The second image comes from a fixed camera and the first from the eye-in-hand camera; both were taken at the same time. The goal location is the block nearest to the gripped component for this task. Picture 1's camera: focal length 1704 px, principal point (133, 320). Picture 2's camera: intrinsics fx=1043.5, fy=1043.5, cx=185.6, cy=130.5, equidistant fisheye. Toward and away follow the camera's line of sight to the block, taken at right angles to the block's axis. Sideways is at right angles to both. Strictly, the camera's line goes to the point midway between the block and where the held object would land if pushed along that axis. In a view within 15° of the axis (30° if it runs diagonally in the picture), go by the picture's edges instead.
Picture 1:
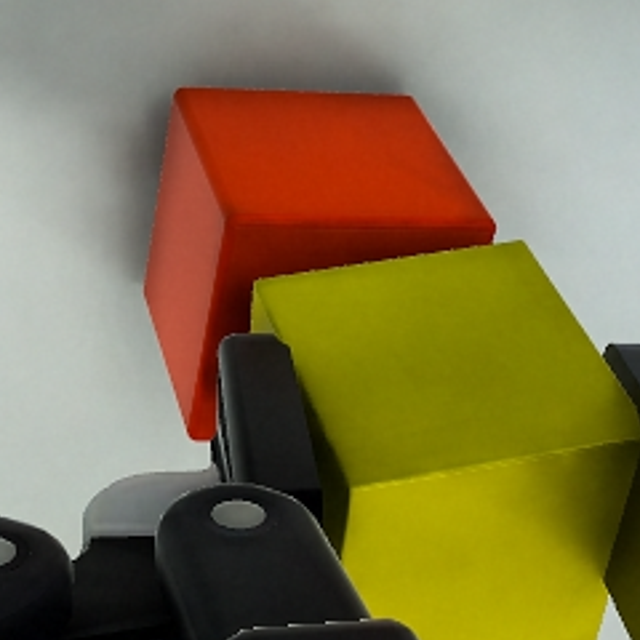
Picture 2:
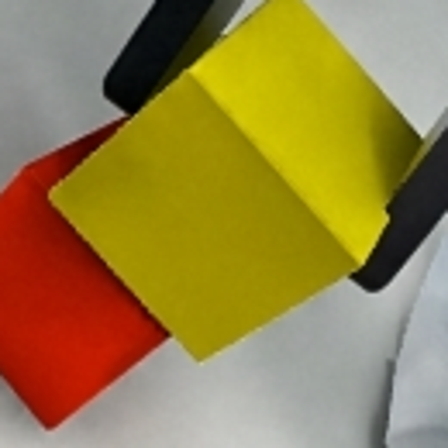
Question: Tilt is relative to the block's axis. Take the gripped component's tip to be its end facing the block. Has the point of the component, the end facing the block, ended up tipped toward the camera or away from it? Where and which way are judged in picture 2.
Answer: Away from it

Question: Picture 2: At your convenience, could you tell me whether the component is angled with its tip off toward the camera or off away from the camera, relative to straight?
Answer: Away

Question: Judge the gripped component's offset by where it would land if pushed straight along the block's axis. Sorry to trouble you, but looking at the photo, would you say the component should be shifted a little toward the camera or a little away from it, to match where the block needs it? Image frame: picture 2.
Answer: away

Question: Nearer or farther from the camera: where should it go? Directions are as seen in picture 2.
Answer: farther

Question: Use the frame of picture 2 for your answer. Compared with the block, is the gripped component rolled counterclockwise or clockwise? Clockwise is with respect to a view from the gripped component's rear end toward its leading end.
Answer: Counterclockwise

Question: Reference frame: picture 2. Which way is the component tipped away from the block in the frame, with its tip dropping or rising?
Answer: rising

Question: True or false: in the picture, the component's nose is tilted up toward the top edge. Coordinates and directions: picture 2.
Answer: True

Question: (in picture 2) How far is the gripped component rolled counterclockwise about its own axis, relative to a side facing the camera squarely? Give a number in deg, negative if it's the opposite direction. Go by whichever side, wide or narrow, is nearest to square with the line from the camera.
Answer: +8
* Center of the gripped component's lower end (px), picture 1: (375, 367)
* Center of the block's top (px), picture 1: (341, 338)
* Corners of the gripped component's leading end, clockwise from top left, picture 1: (252, 277), (524, 236), (483, 445), (238, 487)
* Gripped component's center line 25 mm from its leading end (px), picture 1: (463, 536)
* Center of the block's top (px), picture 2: (152, 213)
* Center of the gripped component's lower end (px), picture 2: (174, 223)
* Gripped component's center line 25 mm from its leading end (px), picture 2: (296, 131)
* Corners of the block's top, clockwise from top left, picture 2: (24, 162), (139, 105), (263, 255), (168, 340)
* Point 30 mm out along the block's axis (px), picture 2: (294, 83)
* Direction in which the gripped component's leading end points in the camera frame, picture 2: [-0.61, 0.51, 0.61]
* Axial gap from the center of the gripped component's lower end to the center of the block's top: 3.0 mm
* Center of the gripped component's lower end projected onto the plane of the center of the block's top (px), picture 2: (161, 235)
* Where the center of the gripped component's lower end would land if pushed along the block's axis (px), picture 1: (367, 351)
